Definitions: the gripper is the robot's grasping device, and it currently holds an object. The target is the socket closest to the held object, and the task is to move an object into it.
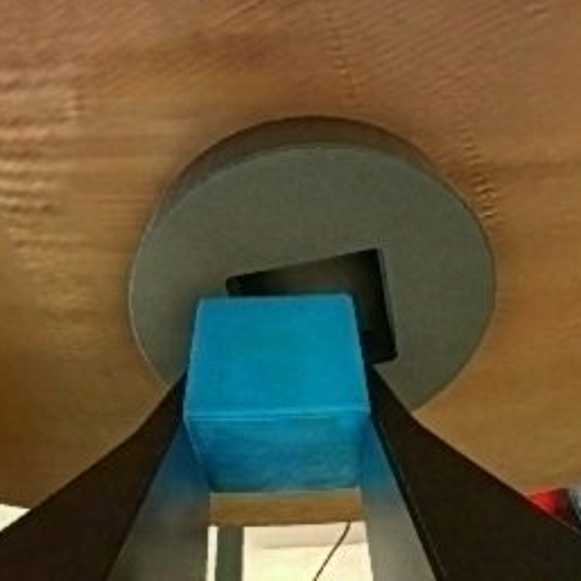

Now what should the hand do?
Tilt the object's rear end 7.0° toward the viewer, pivoting on its leading end. Roll it 10.3° anticlockwise, as seen from its rear end. Shift the object 8.6 mm to the right and 2.5 mm away from the viewer. Then guide it straight in.
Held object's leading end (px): (278, 343)
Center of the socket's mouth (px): (316, 323)
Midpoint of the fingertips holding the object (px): (286, 385)
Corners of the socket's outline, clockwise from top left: (222, 278), (382, 246), (399, 359), (260, 386)
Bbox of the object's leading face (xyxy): [198, 289, 352, 385]
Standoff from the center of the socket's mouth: 9.0 mm
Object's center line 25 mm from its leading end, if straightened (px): (280, 433)
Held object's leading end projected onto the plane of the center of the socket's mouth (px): (277, 317)
